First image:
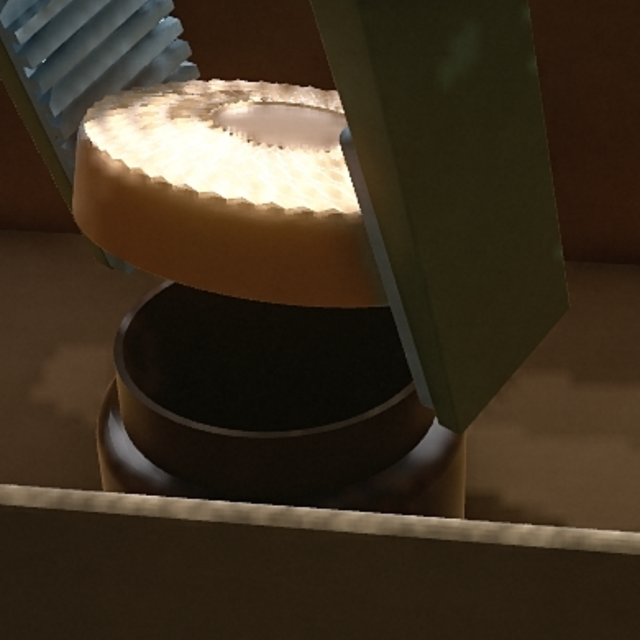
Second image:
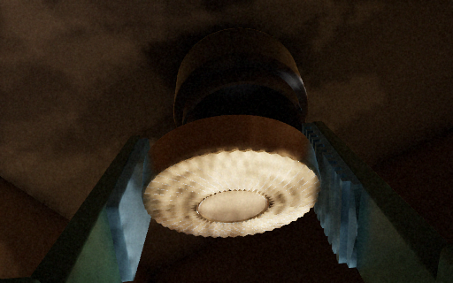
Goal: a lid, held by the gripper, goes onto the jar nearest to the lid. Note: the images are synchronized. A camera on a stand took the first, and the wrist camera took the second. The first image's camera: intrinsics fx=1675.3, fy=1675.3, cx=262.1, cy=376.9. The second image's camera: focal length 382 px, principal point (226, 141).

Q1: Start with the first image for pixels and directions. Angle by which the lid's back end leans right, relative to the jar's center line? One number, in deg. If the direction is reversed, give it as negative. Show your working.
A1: Leading end at (281, 226)
10 mm back along its center line: (291, 153)
If it were straight, that would be at (278, 159)
The difference has a component of 13.1 px right
At about 7.8 px/mm, that's 13.1 / 7.8 = 1.7 mm
Its back end leans asin(1.7 / 10) = 10° that way, so its leading end points left
Answer: 10
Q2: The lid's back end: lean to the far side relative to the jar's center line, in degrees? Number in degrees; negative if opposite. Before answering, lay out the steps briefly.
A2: If it were straight, the lid would be seen about 59° from end-on
It's seen about 71° from end-on
Its back end leans 71 - 59 = 12° to the far side, so its leading end points to the near side
Answer: 12
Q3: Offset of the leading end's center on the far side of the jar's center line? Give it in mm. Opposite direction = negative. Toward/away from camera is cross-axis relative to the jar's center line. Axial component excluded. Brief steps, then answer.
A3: The first image: leading end at (281, 226), jar at (276, 337)
The second image: leading end at (229, 169), jar at (243, 135)
Let g be the gap along the axis, d the offset away from the first image's camera, and s the offset to the right in the first image
s ≈ 1.6 mm
In the first image it looks 14.5 mm out along the axis: 0.83 g + 0.56 d = 14.5
In the second image it looks -5.8 mm across the axis (right is positive): 0.65 d - 0.76 s = -5.8
Solving: g = 22.2 mm, d = -7.1 mm
Answer: -7.1
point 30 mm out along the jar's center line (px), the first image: (265, 150)
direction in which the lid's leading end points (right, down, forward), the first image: [-0.11, 0.90, 0.41]
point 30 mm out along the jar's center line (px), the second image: (250, 193)
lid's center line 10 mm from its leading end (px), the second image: (232, 196)
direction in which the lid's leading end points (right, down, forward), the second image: [-0.06, -0.80, 0.60]
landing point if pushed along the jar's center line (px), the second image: (226, 128)
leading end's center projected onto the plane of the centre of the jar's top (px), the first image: (289, 365)
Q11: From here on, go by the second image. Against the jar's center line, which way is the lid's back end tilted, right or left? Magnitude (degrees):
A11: 0°
